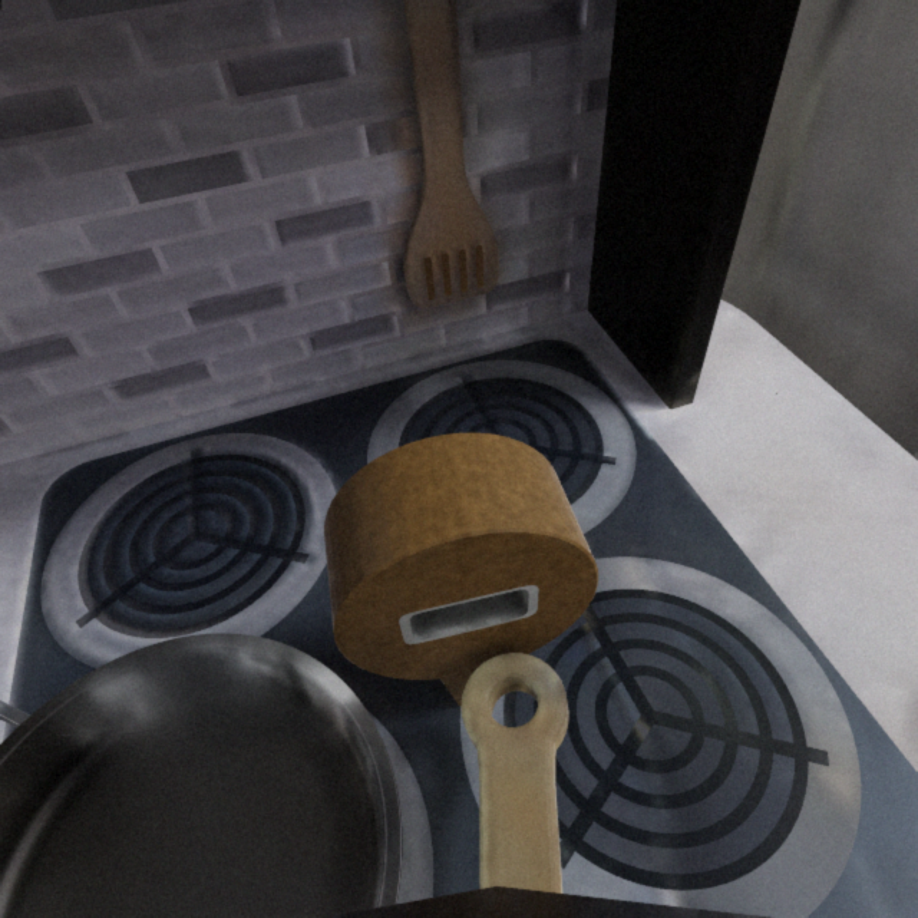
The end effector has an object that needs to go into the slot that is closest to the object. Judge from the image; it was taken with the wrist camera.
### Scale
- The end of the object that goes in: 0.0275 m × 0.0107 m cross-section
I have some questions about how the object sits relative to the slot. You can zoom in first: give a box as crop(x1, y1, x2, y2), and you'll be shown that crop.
crop(340, 488, 770, 918)
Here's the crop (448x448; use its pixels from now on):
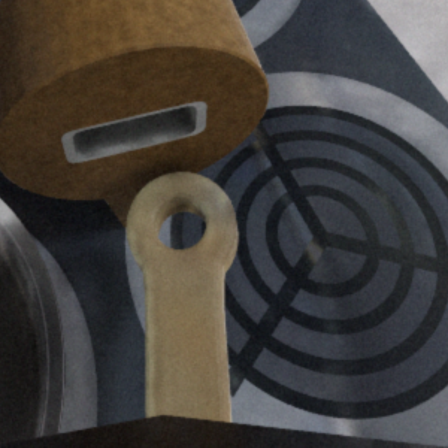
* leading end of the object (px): [181, 178]
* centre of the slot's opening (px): [136, 133]
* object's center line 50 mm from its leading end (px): [187, 398]
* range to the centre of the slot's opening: 16.7 cm
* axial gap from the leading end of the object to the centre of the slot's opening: 4.4 mm
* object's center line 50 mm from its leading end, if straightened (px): [245, 392]
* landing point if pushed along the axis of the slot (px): [176, 163]
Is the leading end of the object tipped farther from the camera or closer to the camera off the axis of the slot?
farther
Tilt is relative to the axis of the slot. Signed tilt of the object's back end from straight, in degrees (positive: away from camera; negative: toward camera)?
-3°
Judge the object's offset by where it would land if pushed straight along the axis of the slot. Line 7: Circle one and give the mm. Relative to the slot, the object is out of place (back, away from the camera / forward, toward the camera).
Back, away from the camera, 22.0 mm
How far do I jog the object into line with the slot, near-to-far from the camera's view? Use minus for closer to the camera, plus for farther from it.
-22.0 mm
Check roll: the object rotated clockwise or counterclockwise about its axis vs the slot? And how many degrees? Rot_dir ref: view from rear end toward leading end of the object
counterclockwise, 7°
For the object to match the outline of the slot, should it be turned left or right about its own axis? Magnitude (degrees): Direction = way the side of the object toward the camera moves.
right, 7°
